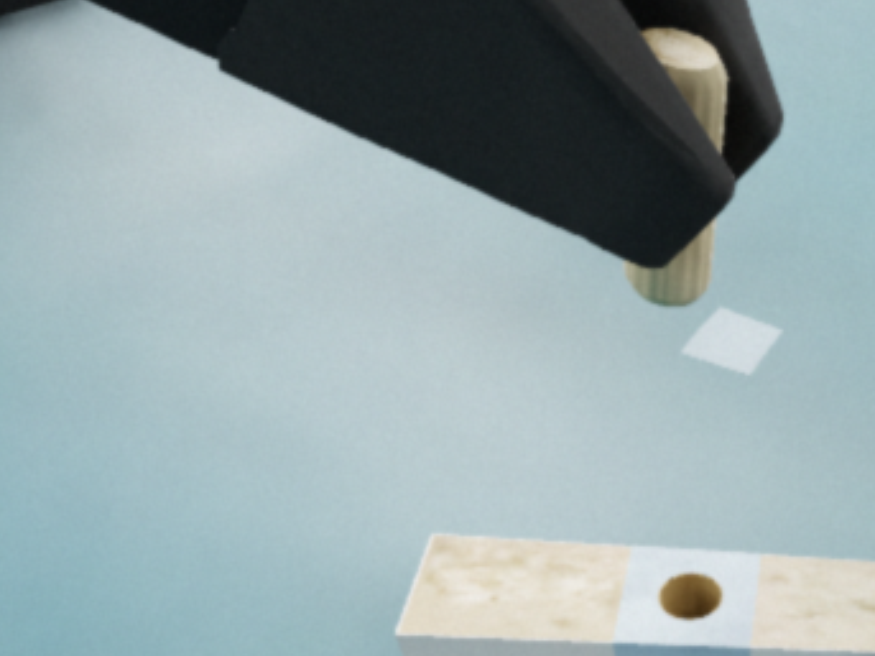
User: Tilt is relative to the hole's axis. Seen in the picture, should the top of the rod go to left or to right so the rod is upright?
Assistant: left
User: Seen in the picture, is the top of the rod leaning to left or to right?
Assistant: right
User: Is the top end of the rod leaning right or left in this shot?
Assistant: Right.
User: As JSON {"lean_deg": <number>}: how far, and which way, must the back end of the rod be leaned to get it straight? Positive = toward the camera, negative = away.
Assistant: {"lean_deg": -2}
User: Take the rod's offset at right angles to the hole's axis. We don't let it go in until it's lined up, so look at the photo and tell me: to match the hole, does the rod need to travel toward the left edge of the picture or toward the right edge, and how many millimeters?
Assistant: Toward the right edge, 1.6 mm
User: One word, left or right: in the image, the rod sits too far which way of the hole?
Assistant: left
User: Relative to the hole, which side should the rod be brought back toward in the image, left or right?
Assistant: Right
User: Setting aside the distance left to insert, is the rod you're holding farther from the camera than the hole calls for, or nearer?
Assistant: Farther
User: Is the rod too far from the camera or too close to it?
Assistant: Too far from the camera, by 1.9 mm.
